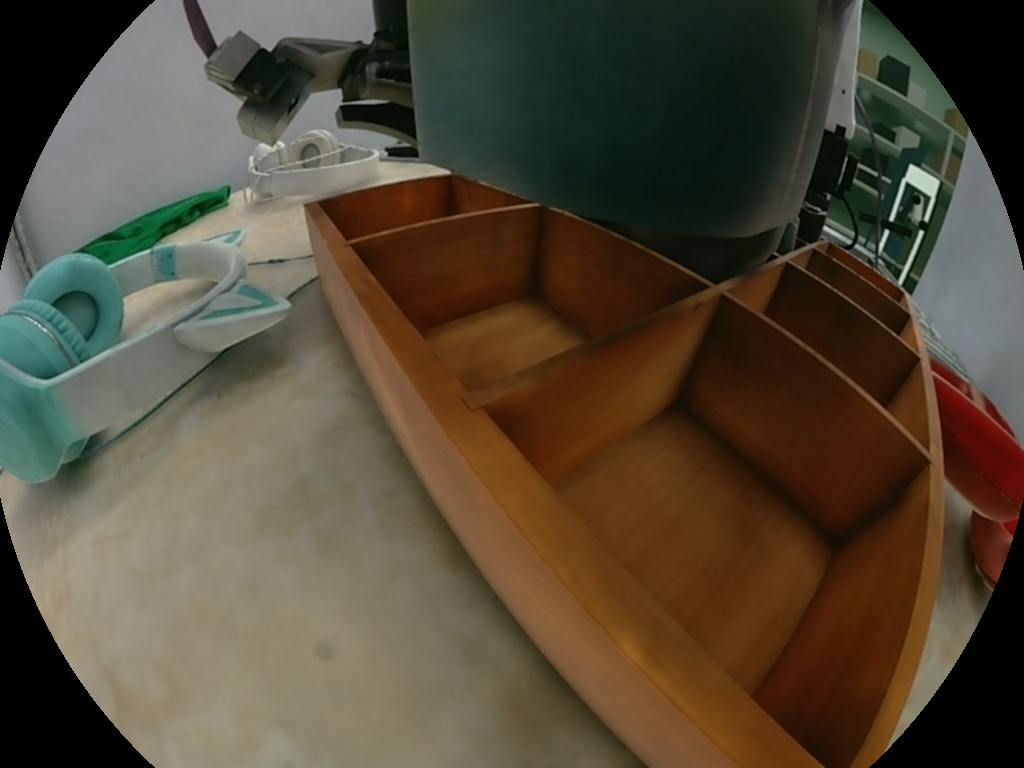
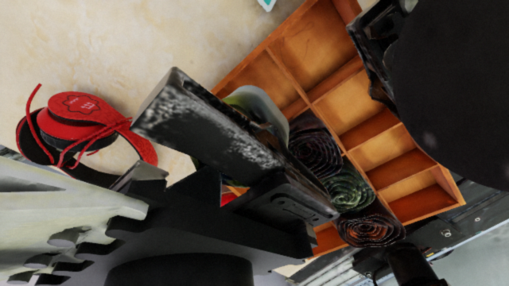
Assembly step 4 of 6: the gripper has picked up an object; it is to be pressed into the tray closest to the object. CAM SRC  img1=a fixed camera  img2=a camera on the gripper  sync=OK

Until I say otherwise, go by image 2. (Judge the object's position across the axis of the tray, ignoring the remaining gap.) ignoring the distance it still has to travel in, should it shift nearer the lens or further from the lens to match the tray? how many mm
nearer the lens, 22.7 mm
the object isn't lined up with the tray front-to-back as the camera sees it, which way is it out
back, away from the camera
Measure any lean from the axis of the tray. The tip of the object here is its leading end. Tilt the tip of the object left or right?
Left
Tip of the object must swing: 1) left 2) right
1
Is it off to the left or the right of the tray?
left
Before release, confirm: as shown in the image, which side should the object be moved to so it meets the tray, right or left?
Right
